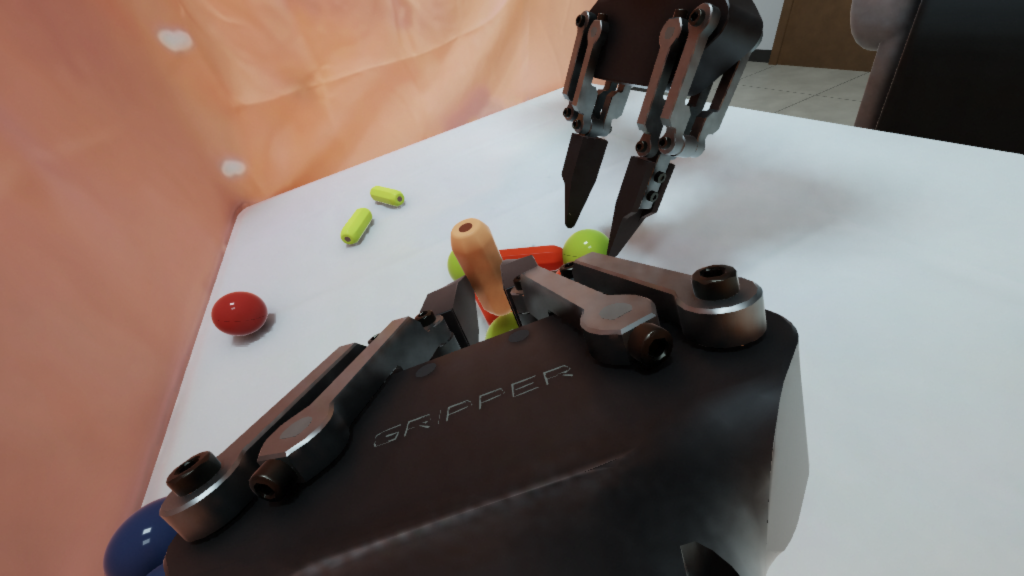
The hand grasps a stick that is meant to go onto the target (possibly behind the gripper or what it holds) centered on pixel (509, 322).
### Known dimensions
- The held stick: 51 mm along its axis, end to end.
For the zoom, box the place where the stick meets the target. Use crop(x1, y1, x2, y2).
crop(410, 230, 570, 390)
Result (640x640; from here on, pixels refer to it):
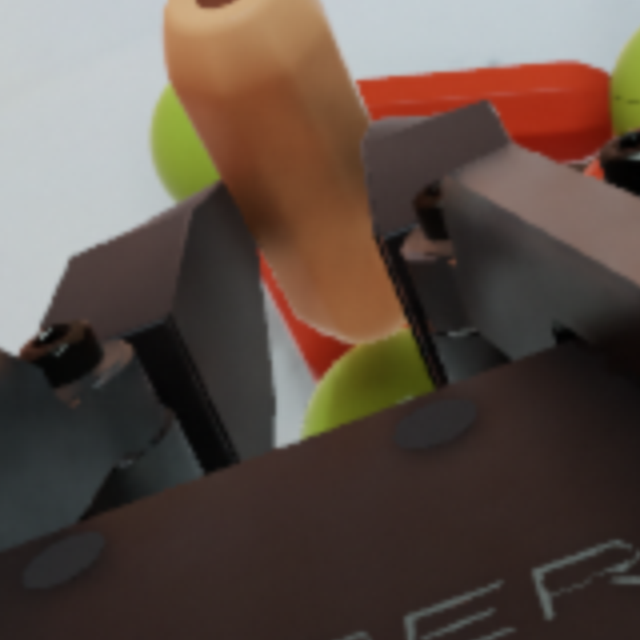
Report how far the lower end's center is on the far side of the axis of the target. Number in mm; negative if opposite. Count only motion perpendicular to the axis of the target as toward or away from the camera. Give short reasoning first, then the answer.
Lower end at [373, 305], target at [397, 369]
Gap along the axis ≈ 9.8 mm
Pushed straight on, it lands at [389, 356]
Its miss has a component of 14.3 px further from the camera
Scale that way ≈ 5.54 px/mm
Offset = 14.3 / 5.54 = 2.6 mm
Final answer: +2.6
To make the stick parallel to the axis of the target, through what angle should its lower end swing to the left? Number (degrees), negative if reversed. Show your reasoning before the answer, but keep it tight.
Lower end at [373, 305]
30 mm back along its center line: [291, 135]
If it were straight, that would be at [314, 122]
The difference has a component of 25.6 px to the left
At about 8.9 px/mm, that's 25.6 / 8.9 = 2.9 mm
Its back end leans asin(2.9 / 30) = 6° that way, so its lower end points to the right
Final answer: +6
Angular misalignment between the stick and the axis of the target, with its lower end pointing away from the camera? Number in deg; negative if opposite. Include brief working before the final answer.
Lower end at [373, 305]
30 mm back along its center line: [291, 135]
If it were straight, that would be at [314, 122]
The difference has a component of 4.1 px nearer to the camera
At about 5.24 px/mm, that's 4.1 / 5.24 = 0.8 mm
Its back end leans asin(0.8 / 30) = 2° that way, so its lower end points further from the camera
Final answer: +2
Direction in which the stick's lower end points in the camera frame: [0.29, 0.67, 0.68]
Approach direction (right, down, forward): [0.20, 0.72, 0.66]
